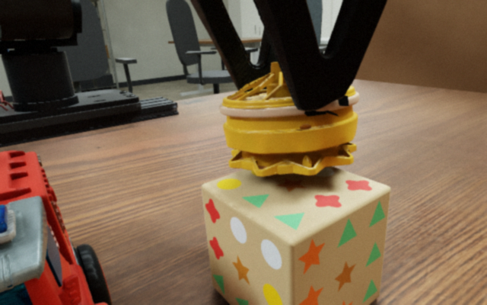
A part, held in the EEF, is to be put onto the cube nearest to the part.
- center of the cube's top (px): [292, 184]
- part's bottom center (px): [290, 156]
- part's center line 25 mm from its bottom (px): [286, 91]
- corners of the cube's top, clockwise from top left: [199, 182], [292, 150], [393, 185], [292, 242]
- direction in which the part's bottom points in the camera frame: [0.10, 0.96, 0.26]
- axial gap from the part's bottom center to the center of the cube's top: 0.6 cm
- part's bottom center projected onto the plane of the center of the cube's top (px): [290, 170]
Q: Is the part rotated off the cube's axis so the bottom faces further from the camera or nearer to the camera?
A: nearer
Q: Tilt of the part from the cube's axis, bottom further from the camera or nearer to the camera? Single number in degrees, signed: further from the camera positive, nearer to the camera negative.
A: -5
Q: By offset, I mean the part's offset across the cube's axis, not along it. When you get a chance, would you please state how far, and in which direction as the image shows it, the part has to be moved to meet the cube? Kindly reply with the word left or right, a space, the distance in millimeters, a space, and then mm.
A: right 1 mm
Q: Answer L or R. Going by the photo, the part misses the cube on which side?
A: L
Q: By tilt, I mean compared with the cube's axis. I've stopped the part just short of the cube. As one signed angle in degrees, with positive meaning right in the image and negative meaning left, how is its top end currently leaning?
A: -4°
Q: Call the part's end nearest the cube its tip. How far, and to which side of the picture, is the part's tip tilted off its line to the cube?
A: 4° to the right
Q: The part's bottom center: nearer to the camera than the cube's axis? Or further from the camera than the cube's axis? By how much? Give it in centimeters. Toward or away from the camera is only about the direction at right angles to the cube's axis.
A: further, 1.2 cm
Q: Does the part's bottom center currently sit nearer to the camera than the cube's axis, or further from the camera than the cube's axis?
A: further
